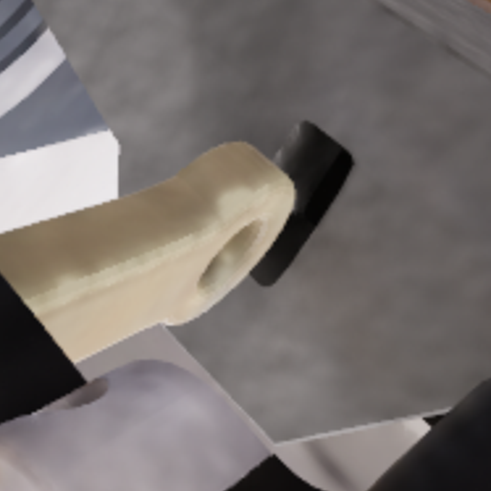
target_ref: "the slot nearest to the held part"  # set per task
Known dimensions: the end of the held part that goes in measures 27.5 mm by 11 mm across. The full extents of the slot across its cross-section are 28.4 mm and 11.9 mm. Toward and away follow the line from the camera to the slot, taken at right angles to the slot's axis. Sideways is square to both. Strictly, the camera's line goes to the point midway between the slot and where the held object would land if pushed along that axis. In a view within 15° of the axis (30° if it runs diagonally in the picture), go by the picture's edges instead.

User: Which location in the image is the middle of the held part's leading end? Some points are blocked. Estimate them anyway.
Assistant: (257, 214)

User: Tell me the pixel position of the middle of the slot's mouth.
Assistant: (285, 206)

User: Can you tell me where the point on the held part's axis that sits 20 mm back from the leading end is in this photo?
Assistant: (182, 241)

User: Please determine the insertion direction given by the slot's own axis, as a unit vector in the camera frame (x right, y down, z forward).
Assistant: [0.63, -0.05, 0.77]

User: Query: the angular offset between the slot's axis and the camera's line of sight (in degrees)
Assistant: 30

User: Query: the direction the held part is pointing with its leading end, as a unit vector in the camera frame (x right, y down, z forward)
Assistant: [0.65, -0.05, 0.76]

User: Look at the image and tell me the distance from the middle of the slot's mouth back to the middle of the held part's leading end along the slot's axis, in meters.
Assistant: 0.0053

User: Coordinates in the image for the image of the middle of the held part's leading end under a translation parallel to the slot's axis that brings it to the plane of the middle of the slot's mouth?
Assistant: (273, 208)

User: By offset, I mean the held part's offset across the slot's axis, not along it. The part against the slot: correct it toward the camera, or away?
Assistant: toward the camera

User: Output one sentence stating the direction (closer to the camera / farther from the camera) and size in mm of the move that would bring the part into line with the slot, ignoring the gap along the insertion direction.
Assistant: Move it 2.3 mm closer to the camera.

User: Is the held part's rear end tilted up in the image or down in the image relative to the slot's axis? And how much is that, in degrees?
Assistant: 1 degree up
